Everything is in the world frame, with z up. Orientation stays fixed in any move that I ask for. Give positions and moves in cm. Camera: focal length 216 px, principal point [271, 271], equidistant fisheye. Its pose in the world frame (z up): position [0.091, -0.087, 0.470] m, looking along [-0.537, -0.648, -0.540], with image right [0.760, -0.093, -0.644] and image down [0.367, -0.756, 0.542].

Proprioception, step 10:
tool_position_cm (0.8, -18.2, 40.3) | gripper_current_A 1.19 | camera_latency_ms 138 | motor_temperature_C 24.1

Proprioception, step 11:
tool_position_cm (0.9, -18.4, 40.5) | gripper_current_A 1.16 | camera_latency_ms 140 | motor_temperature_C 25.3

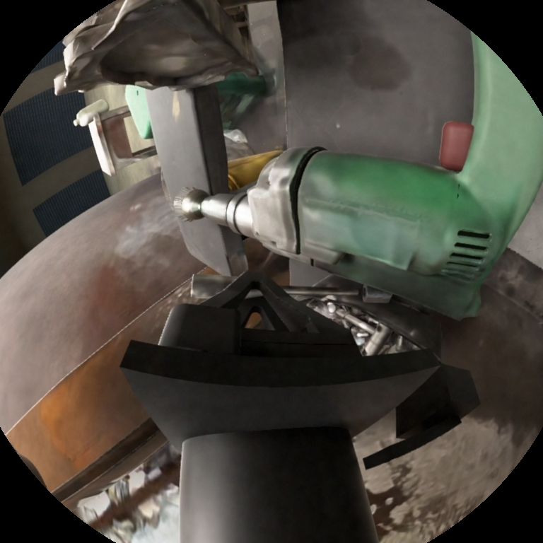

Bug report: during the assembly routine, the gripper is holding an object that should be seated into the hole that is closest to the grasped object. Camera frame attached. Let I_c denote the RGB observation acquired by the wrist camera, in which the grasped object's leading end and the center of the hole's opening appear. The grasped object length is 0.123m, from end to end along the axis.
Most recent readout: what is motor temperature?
25.3 C
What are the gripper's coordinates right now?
(0.9, -18.4, 40.5)
